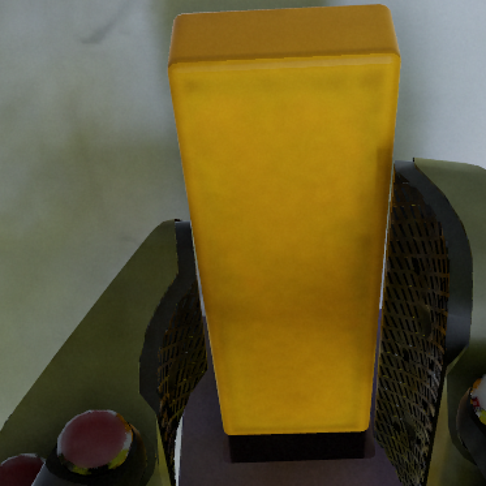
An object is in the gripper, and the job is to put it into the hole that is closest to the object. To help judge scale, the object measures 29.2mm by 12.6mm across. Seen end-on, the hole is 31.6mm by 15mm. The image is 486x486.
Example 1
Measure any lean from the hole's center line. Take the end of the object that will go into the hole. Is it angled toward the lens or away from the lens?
Away from the lens
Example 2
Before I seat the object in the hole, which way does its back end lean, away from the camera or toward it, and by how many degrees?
Toward the camera, by 4 degrees.
